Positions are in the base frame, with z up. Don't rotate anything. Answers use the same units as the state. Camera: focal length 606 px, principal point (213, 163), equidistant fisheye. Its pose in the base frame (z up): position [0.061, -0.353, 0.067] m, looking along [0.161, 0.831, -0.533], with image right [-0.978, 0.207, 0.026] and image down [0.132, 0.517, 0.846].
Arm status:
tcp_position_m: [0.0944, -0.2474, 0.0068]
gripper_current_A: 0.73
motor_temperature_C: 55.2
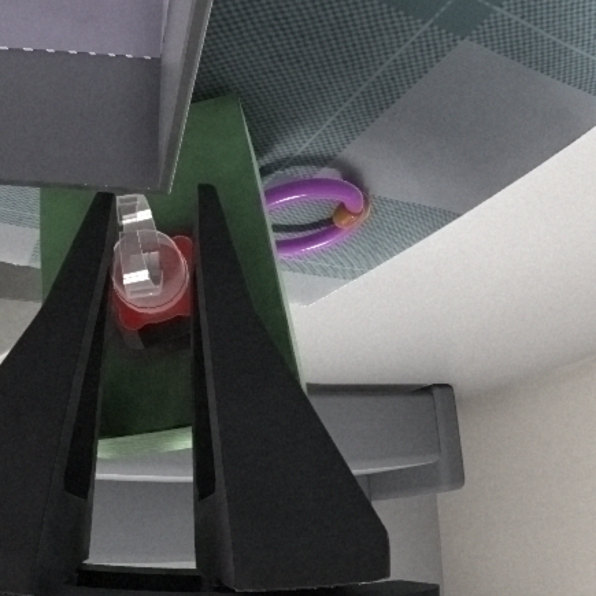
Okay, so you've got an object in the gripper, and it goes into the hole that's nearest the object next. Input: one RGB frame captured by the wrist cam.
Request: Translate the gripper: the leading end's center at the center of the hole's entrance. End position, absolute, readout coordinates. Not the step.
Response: [0.0940, -0.2432, 0.0070]
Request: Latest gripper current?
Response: 0.73 A
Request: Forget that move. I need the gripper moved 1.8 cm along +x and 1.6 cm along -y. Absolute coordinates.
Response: [0.1124, -0.2634, 0.0068]
